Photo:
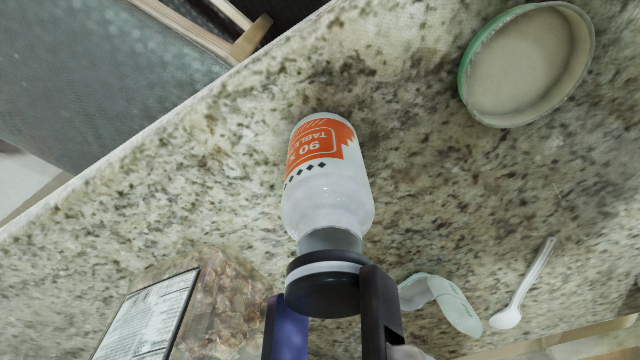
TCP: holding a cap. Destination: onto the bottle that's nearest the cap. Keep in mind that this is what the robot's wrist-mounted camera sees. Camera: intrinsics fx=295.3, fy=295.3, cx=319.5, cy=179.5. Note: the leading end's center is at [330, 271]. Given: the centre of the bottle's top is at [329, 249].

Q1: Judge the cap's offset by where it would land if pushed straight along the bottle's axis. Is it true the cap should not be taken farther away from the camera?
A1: Yes
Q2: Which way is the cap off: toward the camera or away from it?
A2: Away from the camera, 4.1 mm.
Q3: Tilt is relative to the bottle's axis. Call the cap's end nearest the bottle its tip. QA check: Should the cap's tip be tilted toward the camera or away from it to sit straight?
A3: The tip should be tilted 10° away from the camera.
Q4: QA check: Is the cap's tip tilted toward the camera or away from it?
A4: The tip is tilted 10° toward the camera.
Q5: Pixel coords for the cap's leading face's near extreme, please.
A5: [328, 248]
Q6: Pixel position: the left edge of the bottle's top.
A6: [296, 251]
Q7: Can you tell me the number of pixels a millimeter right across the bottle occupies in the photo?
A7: 2.1
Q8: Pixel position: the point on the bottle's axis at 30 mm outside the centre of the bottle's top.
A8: [333, 309]
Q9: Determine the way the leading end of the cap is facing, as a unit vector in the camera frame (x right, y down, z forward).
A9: [-0.02, -0.72, 0.69]
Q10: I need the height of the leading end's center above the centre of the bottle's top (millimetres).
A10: 9.5 mm
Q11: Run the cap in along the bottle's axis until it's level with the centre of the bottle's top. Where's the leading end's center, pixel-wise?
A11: [329, 255]
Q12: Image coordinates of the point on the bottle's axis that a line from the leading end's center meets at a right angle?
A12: [330, 265]
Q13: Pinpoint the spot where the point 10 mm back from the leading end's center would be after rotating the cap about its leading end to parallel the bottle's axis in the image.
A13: [331, 291]
